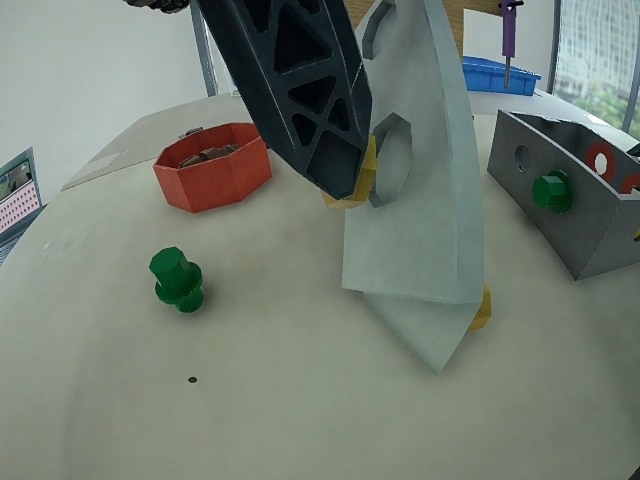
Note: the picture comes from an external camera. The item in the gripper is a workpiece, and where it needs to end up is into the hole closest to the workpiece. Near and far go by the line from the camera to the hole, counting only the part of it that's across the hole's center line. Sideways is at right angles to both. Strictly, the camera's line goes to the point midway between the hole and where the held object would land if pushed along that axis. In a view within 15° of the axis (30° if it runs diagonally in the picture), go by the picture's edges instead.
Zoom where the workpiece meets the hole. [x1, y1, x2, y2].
[260, 50, 490, 280]
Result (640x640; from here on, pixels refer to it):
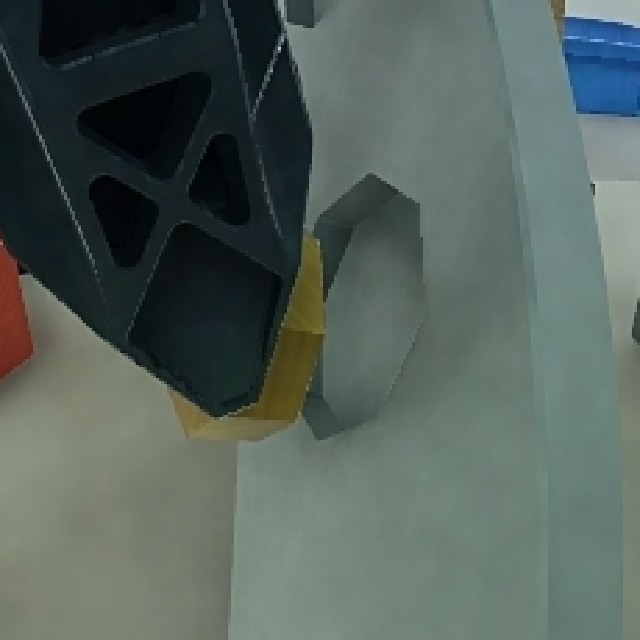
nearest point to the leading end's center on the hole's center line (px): [283, 290]
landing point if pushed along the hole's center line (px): [337, 339]
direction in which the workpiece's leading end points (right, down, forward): [0.96, 0.03, 0.27]
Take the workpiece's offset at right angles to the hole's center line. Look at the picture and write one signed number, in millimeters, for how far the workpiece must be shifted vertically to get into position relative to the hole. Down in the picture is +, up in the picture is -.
-5 mm
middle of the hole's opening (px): [345, 305]
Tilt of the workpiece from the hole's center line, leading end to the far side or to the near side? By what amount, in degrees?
near side, 2°
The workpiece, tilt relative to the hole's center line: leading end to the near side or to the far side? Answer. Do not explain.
near side
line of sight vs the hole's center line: 61°
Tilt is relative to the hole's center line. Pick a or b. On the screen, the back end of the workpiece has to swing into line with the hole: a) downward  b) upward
b
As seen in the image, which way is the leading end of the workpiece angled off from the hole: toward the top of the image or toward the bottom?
top
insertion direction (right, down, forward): [0.94, 0.09, 0.32]
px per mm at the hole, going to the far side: 3.8
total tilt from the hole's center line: 5°
